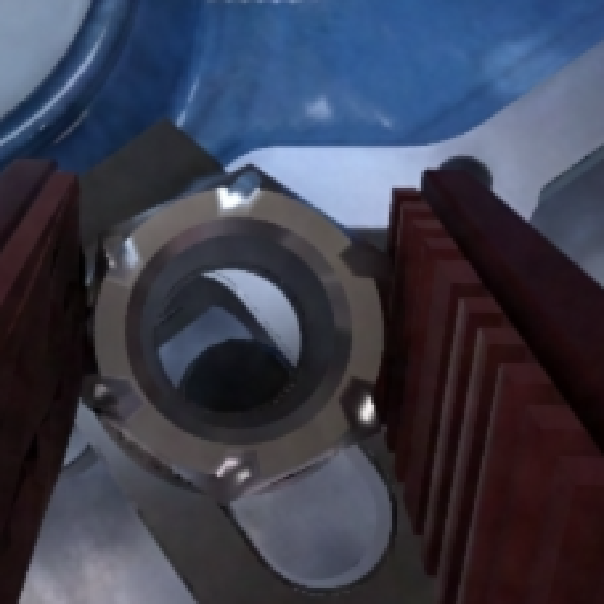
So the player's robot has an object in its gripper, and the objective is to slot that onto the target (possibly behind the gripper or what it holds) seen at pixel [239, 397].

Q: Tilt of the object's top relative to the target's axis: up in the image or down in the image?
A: down

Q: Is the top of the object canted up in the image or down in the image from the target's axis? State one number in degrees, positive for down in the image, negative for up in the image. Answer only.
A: 11

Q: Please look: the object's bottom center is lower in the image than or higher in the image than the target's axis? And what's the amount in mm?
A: higher, 5.2 mm

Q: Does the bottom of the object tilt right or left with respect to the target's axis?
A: left

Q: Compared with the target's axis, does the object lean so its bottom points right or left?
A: left

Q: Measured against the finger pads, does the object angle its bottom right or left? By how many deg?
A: 0 degrees

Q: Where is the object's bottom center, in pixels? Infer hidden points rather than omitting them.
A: x=229, y=340

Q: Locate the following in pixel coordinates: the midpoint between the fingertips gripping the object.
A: x=234, y=281

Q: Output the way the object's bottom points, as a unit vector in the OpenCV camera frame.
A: [0.04, 0.13, 0.99]

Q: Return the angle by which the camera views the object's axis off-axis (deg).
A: 2 degrees

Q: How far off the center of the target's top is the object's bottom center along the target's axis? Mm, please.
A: Unclear from nearly end-on: probably 2 to 13 mm. A side view would settle it.

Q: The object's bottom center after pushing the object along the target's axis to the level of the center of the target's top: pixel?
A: x=232, y=352
